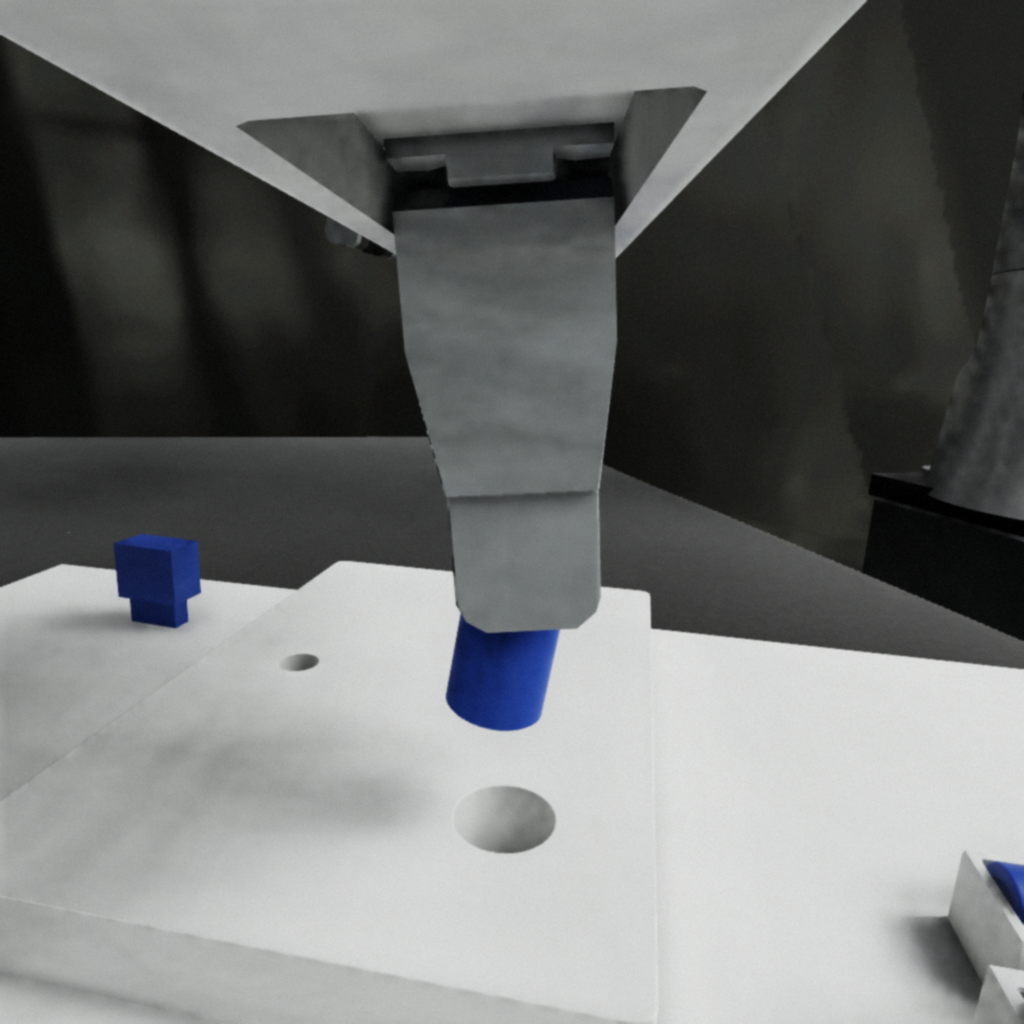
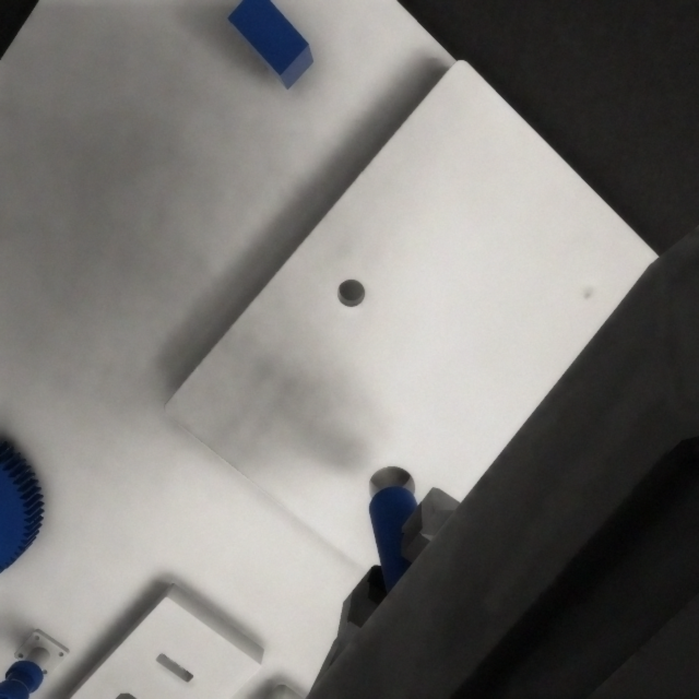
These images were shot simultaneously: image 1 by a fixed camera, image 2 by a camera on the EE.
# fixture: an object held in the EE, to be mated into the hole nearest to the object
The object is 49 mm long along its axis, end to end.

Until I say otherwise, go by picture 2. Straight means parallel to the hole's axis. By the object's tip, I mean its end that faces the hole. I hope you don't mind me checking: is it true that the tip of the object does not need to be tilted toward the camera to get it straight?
Yes
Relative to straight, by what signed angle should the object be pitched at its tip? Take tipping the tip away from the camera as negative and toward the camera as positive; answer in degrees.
-6°
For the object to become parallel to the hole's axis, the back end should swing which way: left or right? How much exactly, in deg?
left, 6°
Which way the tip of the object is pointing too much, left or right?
It points too much to the left.
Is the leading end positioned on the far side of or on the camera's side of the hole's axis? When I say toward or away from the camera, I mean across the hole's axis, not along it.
camera's side
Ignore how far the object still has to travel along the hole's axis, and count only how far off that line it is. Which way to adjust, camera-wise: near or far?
Far.
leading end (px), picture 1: (493, 705)
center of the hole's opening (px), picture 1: (504, 816)
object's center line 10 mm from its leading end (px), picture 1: (504, 649)
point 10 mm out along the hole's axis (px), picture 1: (506, 762)
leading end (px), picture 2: (392, 506)
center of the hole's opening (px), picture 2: (391, 487)
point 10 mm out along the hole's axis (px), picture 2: (393, 502)
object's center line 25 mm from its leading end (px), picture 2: (408, 558)
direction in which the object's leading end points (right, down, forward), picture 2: [-0.10, -0.31, 0.94]
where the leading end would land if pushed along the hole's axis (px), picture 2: (389, 479)
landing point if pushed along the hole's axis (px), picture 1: (489, 806)
